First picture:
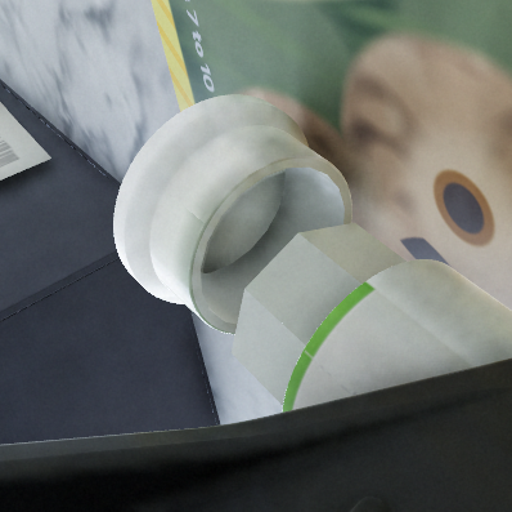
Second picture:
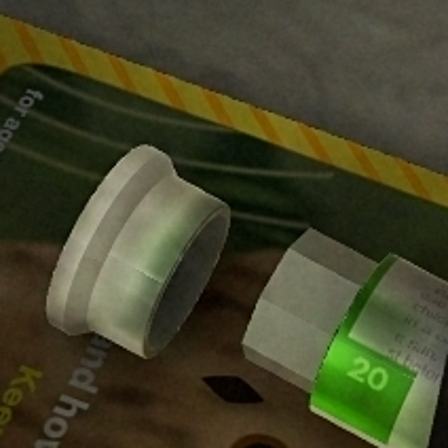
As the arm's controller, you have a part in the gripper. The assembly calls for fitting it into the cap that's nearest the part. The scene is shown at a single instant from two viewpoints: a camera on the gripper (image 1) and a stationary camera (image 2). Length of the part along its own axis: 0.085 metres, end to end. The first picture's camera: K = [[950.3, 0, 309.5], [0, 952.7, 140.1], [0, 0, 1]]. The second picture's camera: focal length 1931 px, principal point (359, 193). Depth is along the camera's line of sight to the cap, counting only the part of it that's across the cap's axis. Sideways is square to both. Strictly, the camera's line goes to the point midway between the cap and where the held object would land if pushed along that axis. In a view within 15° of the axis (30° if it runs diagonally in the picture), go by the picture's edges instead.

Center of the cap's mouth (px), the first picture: (275, 247)
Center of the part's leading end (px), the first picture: (308, 303)
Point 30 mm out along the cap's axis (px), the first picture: (421, 365)
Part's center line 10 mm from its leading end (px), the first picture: (358, 346)
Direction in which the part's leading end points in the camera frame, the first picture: [-0.60, -0.41, 0.69]
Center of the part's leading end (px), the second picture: (277, 292)
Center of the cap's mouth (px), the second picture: (187, 281)
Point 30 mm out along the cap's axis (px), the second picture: (345, 367)
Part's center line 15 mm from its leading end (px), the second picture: (357, 335)
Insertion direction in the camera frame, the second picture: [-0.88, -0.46, 0.16]
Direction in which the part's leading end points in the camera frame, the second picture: [-0.88, -0.45, 0.18]
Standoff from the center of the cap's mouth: 15 mm
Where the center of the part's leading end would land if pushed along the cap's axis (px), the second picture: (200, 251)
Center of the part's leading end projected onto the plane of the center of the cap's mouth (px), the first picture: (243, 249)

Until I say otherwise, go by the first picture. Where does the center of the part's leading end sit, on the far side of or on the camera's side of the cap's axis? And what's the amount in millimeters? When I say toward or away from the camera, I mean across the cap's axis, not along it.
5 mm to the camera's side

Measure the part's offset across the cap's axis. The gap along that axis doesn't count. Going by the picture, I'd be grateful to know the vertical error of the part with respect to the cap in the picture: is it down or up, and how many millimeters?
Down, 3 mm

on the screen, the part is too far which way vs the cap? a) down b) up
a
